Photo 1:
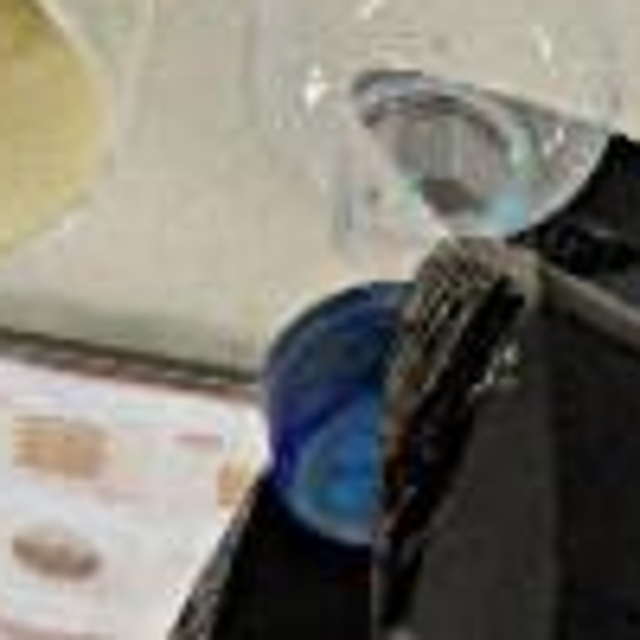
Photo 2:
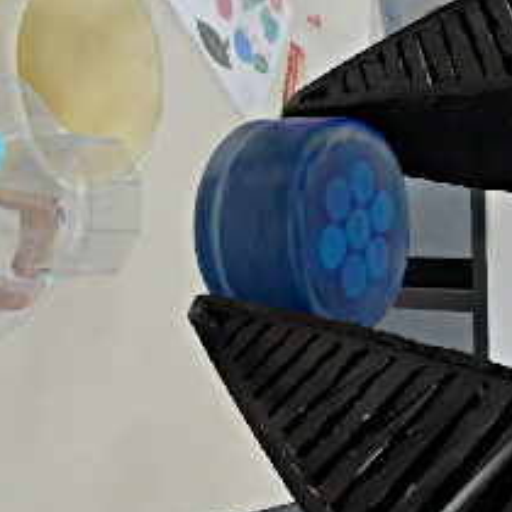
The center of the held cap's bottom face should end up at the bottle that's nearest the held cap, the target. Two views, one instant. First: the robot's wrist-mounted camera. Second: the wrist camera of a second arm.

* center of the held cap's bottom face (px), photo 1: (383, 373)
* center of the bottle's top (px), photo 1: (420, 236)
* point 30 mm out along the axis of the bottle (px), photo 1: (408, 393)
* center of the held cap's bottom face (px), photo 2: (263, 222)
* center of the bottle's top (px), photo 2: (101, 205)
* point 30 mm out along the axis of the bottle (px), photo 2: (259, 206)
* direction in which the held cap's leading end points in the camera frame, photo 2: [-0.67, 0.04, 0.74]
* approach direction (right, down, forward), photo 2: [-0.82, 0.05, 0.58]
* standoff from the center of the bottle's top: 29 mm
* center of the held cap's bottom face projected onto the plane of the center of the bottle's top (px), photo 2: (112, 219)
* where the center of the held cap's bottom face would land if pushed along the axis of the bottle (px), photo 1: (398, 222)

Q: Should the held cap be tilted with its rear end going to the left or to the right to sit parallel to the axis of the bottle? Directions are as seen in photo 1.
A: left

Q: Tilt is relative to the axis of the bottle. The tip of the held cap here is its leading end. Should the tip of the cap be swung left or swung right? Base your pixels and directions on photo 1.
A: It should be swung right.

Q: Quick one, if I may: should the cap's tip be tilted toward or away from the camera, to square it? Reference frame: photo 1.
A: Toward

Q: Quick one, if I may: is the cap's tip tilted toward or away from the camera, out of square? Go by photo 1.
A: Away

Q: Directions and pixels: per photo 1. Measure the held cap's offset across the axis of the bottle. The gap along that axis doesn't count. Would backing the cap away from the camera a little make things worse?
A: No
